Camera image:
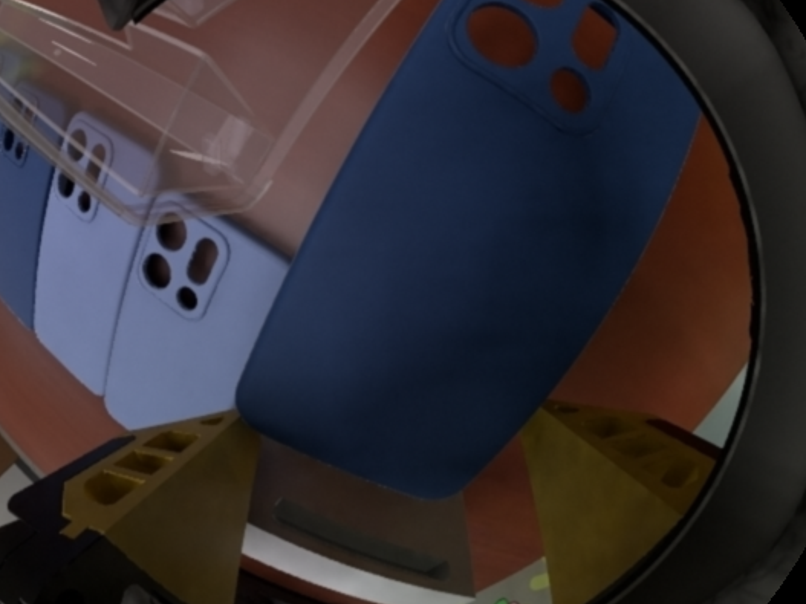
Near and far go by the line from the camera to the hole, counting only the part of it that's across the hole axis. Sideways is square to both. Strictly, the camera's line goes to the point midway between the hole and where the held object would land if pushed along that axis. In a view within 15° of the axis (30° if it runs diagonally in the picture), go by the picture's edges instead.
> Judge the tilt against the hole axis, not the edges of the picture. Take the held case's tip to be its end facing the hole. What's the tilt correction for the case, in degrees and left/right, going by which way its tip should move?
4° left

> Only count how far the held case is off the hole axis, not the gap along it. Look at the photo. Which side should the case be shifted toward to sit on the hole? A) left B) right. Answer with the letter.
B

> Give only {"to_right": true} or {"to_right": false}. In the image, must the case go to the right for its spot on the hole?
{"to_right": true}

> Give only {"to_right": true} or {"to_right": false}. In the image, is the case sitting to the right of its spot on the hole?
{"to_right": false}

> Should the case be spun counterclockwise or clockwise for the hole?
Clockwise
